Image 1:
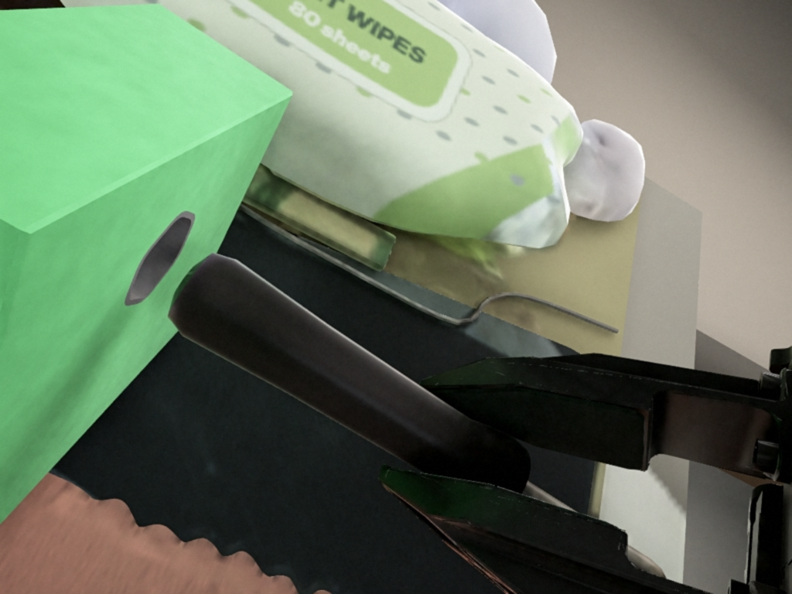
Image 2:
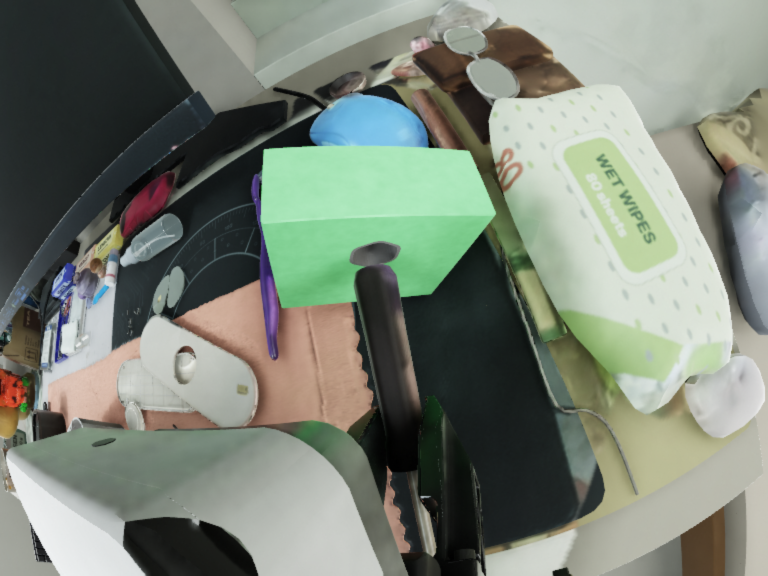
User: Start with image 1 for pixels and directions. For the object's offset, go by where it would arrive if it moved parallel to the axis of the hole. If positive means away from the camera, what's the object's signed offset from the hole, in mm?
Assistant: -1.6 mm

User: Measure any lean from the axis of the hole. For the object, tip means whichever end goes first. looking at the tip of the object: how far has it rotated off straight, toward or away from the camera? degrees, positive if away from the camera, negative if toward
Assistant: -4°

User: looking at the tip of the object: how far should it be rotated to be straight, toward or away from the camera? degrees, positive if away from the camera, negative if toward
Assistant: +4°

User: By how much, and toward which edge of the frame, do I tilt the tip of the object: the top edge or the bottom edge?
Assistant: 2° toward the bottom edge

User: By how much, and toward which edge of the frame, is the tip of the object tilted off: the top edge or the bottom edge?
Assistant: 2° toward the top edge

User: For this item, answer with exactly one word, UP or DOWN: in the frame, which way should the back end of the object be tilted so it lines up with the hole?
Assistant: UP

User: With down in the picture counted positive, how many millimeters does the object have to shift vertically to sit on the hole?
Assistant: -1.6 mm

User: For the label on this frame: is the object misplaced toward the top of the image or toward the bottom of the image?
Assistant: Bottom
